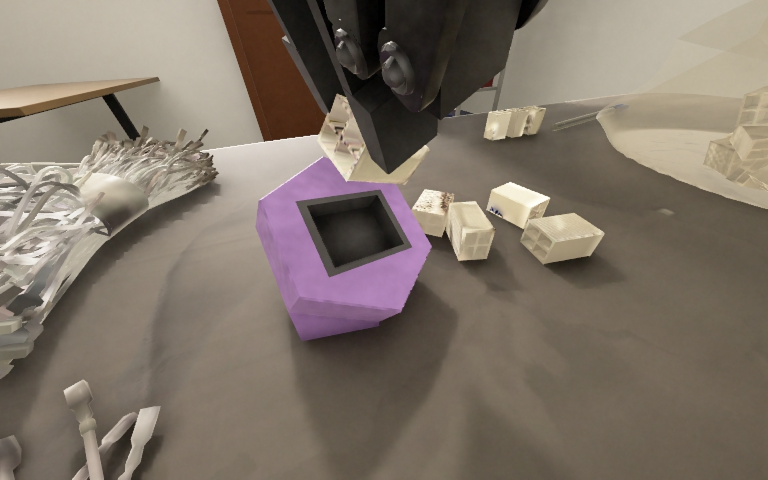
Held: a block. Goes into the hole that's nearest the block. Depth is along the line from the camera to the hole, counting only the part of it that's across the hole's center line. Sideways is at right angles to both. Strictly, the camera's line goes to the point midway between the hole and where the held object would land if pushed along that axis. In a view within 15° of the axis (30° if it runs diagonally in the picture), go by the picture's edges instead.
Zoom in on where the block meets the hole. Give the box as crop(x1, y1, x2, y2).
crop(200, 40, 440, 280)
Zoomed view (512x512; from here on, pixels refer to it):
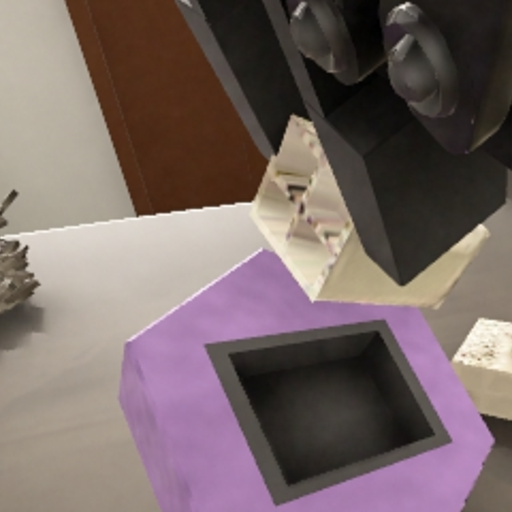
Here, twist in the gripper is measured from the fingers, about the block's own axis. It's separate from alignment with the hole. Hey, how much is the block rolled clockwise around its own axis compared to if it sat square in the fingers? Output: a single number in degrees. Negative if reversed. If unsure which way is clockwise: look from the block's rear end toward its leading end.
+1
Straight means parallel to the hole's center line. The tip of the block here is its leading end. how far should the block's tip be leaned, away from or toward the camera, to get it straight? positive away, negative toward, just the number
+15°
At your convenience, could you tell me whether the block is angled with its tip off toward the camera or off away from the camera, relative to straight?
Toward
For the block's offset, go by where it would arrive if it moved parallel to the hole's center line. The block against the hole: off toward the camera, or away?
away
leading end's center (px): (349, 266)
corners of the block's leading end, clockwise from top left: (249, 214), (376, 239), (436, 310), (313, 302)
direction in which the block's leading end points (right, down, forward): [-0.50, 0.64, 0.58]
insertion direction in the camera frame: [-0.46, 0.46, 0.76]
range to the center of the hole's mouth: 8.4 cm
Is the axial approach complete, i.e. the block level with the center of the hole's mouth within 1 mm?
no
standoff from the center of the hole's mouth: 16.8 mm
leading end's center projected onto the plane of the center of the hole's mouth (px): (309, 335)
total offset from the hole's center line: 12.1 mm
